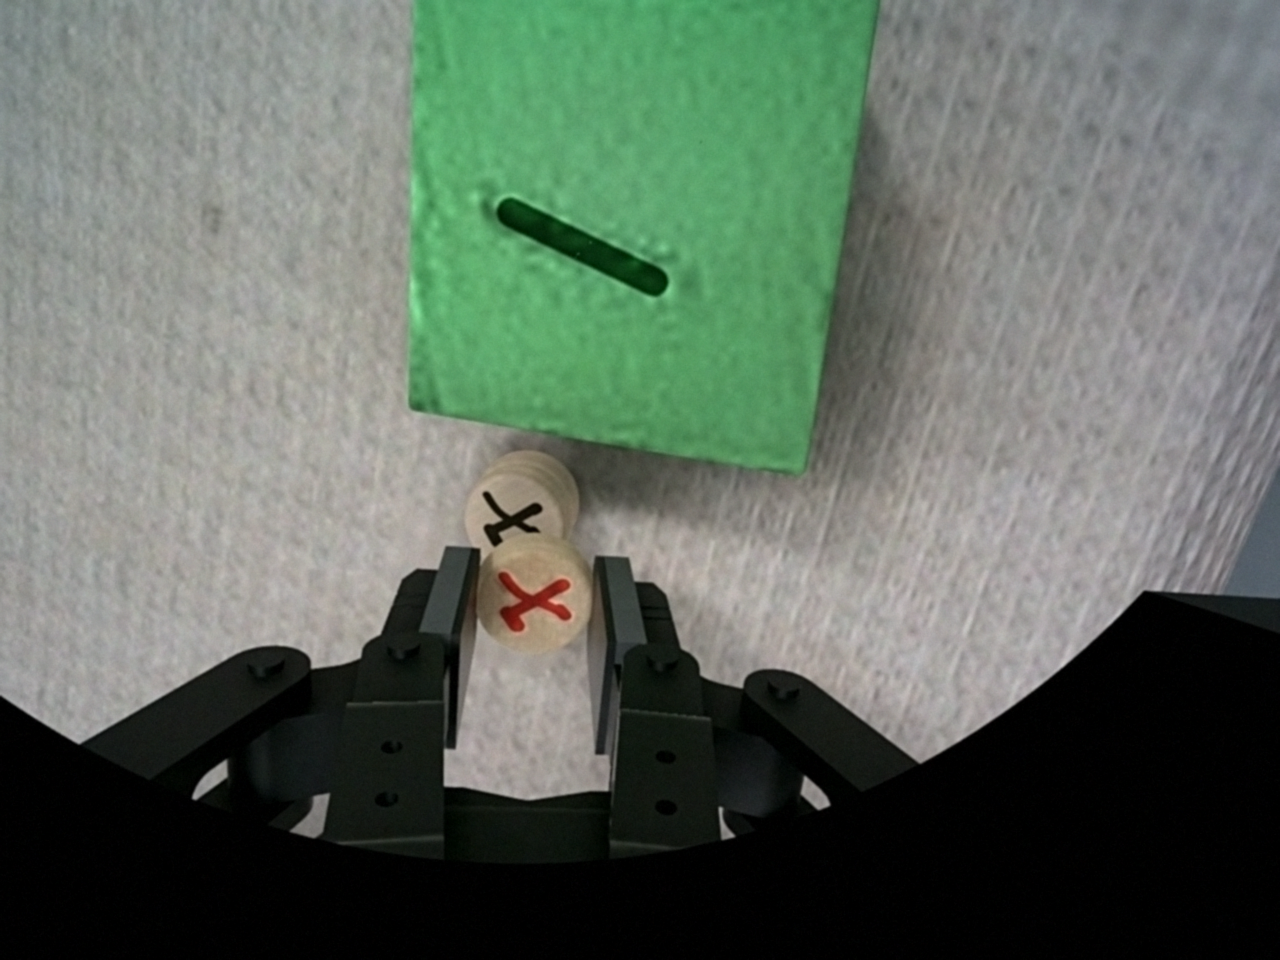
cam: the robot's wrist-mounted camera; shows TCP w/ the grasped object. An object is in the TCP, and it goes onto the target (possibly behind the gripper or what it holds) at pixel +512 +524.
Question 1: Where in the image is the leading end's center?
(535, 582)

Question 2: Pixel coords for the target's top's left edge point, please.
(462, 521)

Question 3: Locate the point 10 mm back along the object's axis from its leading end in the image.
(534, 604)

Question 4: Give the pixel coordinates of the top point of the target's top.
(510, 473)

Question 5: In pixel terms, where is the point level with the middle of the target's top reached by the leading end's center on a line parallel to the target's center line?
(553, 559)

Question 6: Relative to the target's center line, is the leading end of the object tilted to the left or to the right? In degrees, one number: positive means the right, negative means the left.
-15

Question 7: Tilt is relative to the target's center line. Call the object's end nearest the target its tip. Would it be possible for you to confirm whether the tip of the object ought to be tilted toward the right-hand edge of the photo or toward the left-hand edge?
It ought to be tilted toward the right-hand edge.

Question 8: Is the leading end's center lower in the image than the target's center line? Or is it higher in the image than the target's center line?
Lower

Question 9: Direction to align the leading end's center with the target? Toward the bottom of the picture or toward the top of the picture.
Up

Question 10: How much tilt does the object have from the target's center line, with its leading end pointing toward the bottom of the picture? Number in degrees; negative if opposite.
-4

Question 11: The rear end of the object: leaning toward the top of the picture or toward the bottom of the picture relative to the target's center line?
Down

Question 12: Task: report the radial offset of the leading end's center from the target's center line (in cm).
1.2 cm
